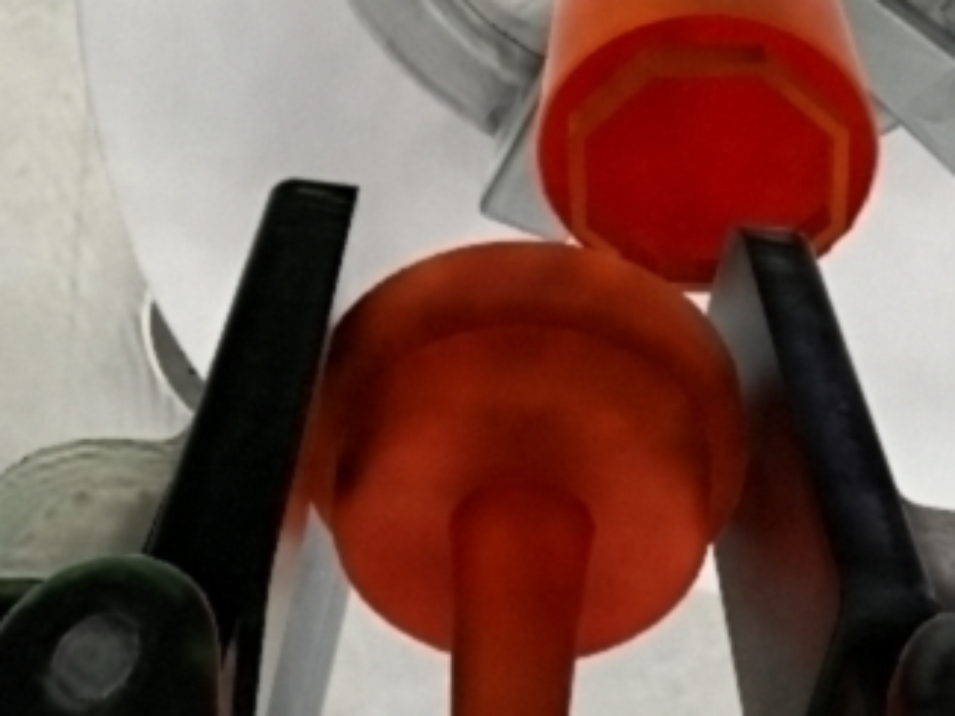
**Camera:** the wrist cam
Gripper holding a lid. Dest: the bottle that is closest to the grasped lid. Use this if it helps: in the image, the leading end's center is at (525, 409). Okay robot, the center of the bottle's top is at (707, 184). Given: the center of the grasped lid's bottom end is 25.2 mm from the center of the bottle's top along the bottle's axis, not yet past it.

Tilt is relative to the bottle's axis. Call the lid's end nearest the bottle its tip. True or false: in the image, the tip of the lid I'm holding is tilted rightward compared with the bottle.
False
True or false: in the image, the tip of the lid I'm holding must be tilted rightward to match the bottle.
True
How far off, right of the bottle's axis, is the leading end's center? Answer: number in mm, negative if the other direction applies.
-16
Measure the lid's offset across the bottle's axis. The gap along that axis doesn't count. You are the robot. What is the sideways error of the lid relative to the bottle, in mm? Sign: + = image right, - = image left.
-16 mm
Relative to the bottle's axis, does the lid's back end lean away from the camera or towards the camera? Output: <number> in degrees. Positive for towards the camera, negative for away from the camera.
1
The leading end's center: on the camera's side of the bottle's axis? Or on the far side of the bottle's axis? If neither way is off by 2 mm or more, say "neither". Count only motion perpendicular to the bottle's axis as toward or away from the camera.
far side
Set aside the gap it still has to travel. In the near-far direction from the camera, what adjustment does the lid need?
Move it nearer the camera.
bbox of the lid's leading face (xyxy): [311, 232, 739, 565]
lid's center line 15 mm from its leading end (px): (524, 575)
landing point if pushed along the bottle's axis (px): (545, 213)
